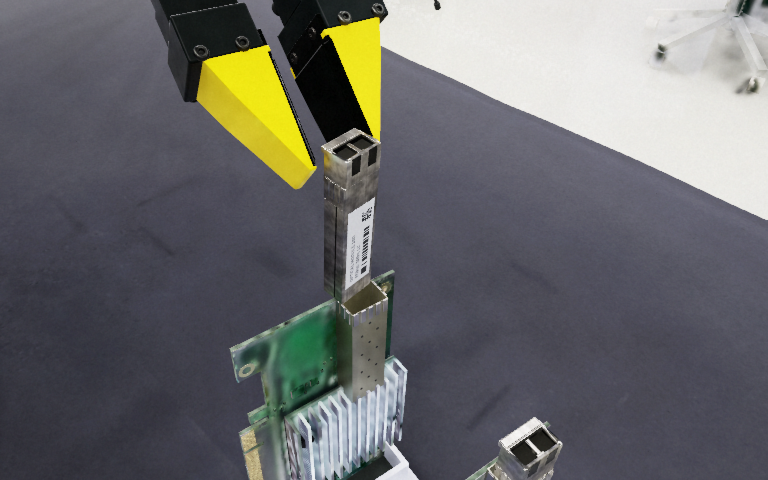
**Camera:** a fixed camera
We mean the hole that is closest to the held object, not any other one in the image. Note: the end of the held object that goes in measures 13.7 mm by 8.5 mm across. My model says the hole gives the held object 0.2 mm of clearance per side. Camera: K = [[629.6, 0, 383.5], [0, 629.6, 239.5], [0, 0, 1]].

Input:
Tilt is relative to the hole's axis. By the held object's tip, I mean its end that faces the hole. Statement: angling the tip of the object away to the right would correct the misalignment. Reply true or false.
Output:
true
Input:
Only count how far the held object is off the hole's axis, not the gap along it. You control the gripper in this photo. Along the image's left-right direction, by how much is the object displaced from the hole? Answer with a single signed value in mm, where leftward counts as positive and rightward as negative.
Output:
+4.9 mm
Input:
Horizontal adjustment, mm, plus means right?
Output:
4.9 mm
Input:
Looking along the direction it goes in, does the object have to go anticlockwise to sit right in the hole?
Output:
No
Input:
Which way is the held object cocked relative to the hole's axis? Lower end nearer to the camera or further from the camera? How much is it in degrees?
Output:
3 degrees further
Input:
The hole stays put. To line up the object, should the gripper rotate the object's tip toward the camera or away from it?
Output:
Rotate the tip 3° toward the camera.
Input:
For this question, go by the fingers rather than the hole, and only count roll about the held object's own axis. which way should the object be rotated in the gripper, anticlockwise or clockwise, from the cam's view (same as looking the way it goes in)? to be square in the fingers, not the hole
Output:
clockwise
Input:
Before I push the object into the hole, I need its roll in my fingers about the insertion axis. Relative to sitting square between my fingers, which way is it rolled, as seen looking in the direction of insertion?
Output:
Counterclockwise
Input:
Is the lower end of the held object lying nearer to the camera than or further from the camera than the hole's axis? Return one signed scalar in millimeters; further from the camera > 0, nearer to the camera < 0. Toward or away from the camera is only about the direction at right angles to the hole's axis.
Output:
-1.5
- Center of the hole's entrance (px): (361, 297)
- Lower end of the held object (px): (347, 287)
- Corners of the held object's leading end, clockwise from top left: (322, 291), (352, 270), (370, 283), (341, 306)
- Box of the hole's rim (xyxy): [336, 280, 387, 315]
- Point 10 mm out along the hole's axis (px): (362, 276)
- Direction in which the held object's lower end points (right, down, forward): [-0.07, 0.72, 0.69]
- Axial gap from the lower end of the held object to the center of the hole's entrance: 6.3 mm
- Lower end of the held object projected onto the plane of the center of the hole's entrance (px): (347, 300)
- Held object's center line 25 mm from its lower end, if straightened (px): (346, 229)
